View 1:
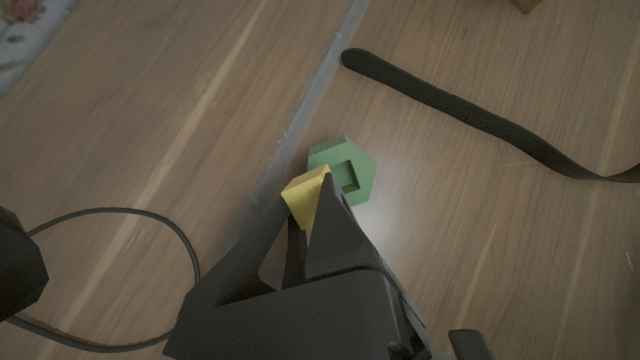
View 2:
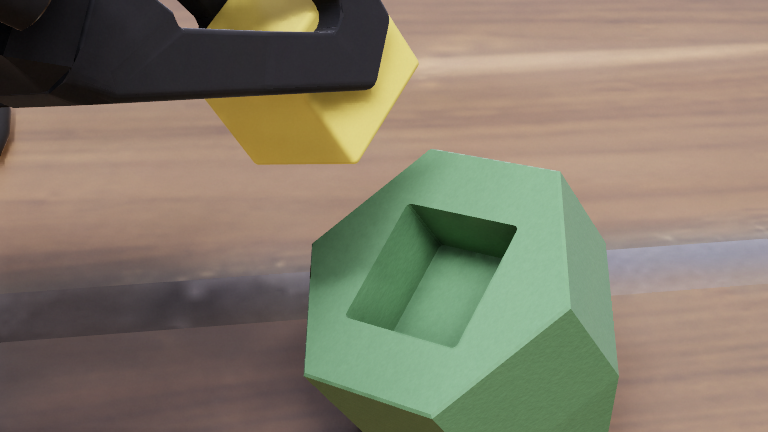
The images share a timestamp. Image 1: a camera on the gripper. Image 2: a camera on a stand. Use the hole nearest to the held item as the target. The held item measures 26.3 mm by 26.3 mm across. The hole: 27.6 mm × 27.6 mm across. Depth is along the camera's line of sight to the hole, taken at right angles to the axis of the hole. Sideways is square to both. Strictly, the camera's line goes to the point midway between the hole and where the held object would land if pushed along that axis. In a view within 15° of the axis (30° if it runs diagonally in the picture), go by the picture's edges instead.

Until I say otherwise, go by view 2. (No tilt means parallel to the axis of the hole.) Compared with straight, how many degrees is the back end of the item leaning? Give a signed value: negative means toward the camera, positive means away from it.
+9°
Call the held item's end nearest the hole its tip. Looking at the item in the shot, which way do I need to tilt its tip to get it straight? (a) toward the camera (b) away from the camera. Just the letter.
b
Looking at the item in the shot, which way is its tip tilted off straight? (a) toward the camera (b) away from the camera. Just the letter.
a
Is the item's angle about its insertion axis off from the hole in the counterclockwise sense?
Yes.
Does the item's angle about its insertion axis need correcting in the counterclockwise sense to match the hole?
No.
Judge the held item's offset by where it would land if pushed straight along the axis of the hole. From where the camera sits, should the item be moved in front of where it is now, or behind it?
in front
